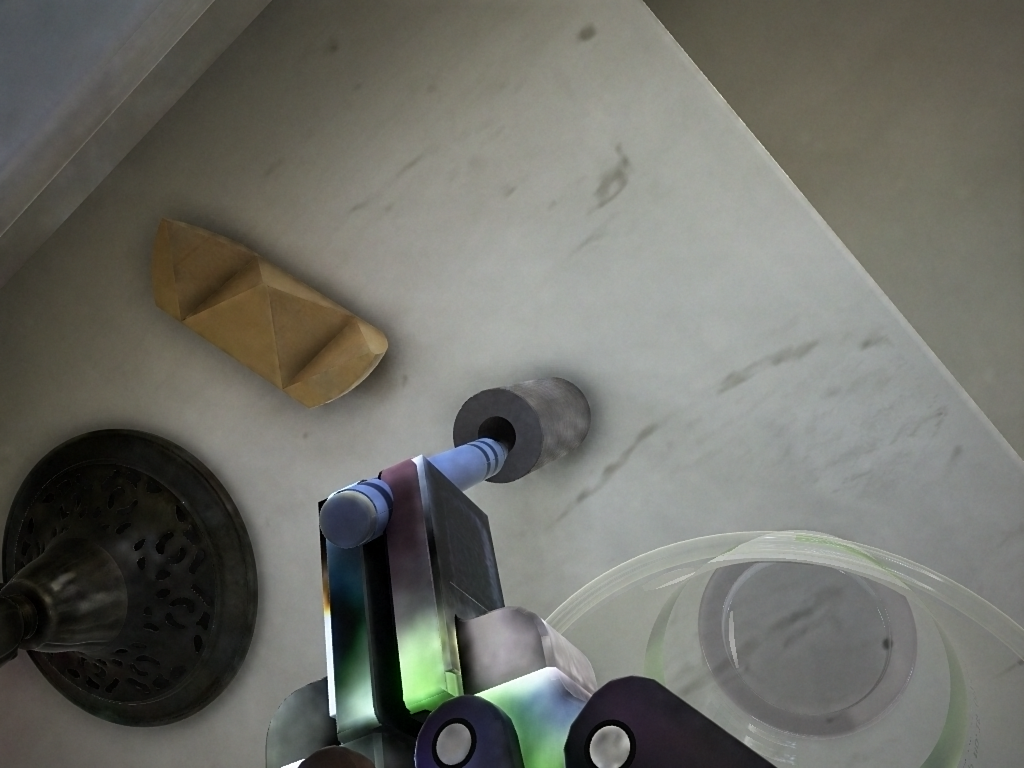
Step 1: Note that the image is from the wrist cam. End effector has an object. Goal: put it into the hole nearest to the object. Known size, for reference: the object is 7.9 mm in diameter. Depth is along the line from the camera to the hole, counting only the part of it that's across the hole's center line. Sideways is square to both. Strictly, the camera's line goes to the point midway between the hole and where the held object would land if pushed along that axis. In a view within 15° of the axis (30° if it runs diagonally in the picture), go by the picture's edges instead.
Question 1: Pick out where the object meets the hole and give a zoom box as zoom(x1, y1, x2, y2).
zoom(440, 390, 570, 520)
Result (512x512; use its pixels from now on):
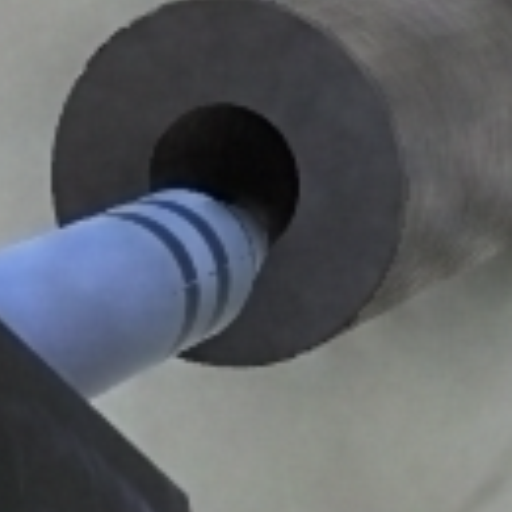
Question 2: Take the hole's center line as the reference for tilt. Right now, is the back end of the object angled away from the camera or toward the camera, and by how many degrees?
Toward the camera, 4 degrees
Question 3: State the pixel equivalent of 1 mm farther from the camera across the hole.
16.6
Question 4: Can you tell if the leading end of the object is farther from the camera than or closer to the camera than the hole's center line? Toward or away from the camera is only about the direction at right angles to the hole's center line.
closer
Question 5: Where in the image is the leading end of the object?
[239, 239]
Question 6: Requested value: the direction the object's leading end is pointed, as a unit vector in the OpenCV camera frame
[0.24, -0.04, 0.97]
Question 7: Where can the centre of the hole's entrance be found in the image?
[223, 182]
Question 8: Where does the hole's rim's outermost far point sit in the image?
[153, 209]
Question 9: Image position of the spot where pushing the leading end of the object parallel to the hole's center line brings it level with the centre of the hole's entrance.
[278, 223]
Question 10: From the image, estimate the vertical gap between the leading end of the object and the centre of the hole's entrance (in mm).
7 mm
